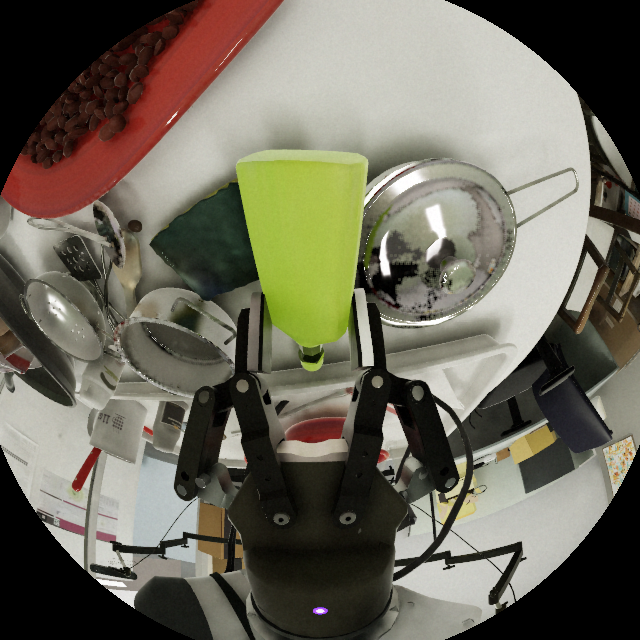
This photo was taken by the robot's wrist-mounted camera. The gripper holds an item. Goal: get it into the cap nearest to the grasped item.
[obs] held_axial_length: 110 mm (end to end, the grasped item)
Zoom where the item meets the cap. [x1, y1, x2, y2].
[250, 300, 370, 420]
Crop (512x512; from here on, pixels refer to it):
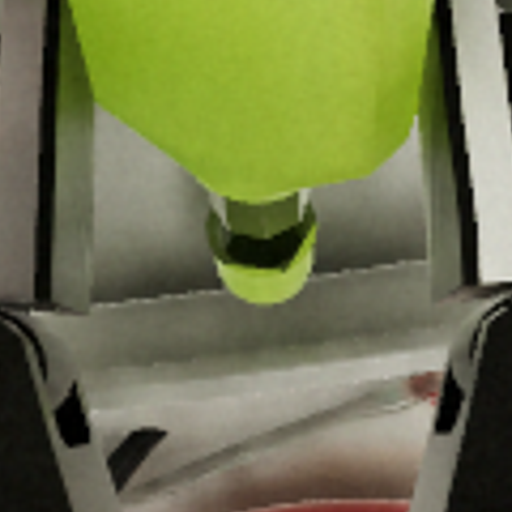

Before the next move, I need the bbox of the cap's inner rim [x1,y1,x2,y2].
[216, 186, 306, 268]

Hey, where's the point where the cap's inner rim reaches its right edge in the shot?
(306, 221)

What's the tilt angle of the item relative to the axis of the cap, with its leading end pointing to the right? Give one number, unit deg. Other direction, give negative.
-1

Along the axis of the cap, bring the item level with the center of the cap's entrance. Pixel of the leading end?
(268, 271)

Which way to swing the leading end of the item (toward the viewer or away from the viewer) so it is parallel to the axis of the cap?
Away

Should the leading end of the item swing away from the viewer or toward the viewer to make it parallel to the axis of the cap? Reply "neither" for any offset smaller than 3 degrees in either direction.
Away

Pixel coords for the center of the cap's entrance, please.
(261, 226)

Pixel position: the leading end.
(260, 196)

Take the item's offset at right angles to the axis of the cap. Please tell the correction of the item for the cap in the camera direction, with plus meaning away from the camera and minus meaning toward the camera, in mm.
+9 mm

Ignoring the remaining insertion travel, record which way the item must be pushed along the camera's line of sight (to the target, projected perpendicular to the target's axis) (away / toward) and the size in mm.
Away, 9 mm

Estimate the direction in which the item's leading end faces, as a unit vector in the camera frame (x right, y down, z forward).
[0.01, 0.62, 0.79]

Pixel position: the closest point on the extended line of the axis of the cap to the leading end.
(252, 145)

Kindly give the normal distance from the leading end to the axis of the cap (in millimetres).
9
